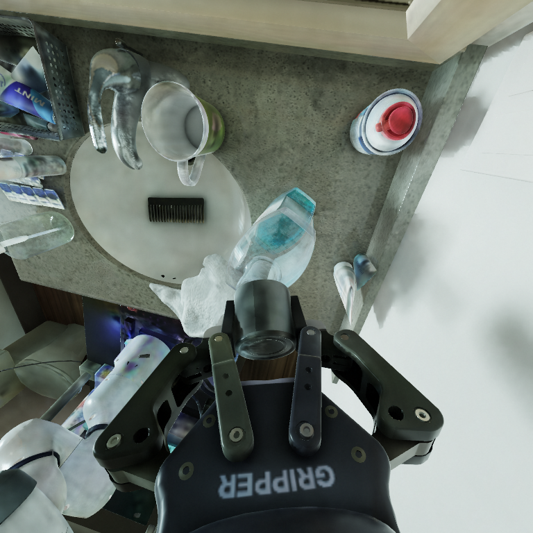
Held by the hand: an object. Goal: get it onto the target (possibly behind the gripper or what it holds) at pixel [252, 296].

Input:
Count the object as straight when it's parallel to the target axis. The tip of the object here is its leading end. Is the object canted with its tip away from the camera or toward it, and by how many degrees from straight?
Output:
Tip toward the camera, 16°
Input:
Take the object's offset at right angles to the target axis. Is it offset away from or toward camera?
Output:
Toward
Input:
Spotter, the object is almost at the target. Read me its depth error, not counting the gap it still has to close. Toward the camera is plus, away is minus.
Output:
+26 mm
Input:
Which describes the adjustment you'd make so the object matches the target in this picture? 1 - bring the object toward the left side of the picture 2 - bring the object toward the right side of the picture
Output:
1
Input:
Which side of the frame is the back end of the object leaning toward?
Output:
Right
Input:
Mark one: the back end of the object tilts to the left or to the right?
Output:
right
